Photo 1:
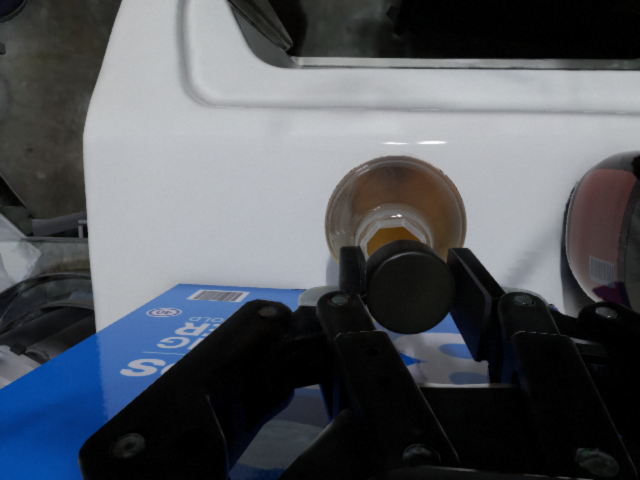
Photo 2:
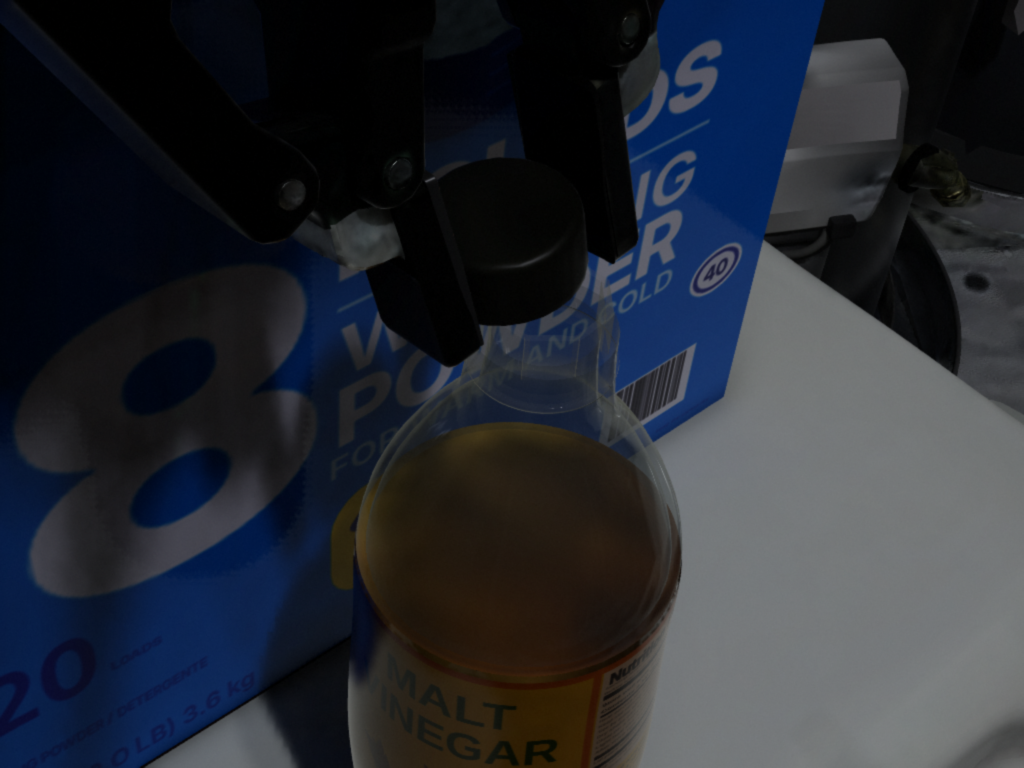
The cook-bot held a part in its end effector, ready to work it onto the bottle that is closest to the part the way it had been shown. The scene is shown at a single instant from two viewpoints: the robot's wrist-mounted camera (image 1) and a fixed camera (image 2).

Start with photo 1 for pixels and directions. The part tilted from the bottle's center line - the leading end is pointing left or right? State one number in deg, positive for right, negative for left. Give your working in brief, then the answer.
Leading end at (403, 281)
10 mm back along its center line: (409, 290)
If it were straight, that would be at (404, 289)
The difference has a component of 5.2 px right
At about 3.12 px/mm, that's 5.2 / 3.12 = 1.7 mm
Its rear end leans asin(1.7 / 10) = 10° that way, so its leading end points left
Final answer: -10

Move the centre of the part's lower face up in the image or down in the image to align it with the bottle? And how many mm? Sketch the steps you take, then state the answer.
Leading end at (403, 281), bottle at (393, 256)
Gap along the axis ≈ 3.7 mm
Pushed straight on, it lands at (403, 278)
Its miss has a component of 22.2 px down in the image
Scale that way ≈ 2.77 px/mm
Offset = 22.2 / 2.77 = 8.0 mm
Final answer: 8.0 mm up

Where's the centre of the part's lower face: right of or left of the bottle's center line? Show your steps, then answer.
Leading end at (403, 281), bottle at (393, 256)
Gap along the axis ≈ 3.7 mm
Pushed straight on, it lands at (403, 278)
Its miss has a component of 10.3 px right
Scale that way ≈ 2.88 px/mm
Offset = 10.3 / 2.88 = 3.6 mm
Final answer: right

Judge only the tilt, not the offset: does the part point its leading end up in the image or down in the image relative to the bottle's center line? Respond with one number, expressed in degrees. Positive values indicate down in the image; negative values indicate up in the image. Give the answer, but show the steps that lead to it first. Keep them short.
Leading end at (403, 281)
10 mm back along its center line: (409, 290)
If it were straight, that would be at (404, 289)
The difference has a component of 1.0 px down in the image
At about 2.97 px/mm, that's 1.0 / 2.97 = 0.3 mm
Its rear end leans asin(0.3 / 10) = 2° that way, so its leading end points up in the image
Final answer: -2
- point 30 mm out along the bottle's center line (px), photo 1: (393, 277)
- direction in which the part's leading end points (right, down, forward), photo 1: [-0.01, -0.21, 0.98]
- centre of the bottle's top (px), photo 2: (547, 296)
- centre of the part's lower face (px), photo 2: (503, 264)
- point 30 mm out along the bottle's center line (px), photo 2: (564, 158)
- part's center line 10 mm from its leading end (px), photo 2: (499, 223)
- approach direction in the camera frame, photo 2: [-0.07, 0.71, 0.70]
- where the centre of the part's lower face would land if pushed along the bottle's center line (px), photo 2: (502, 280)
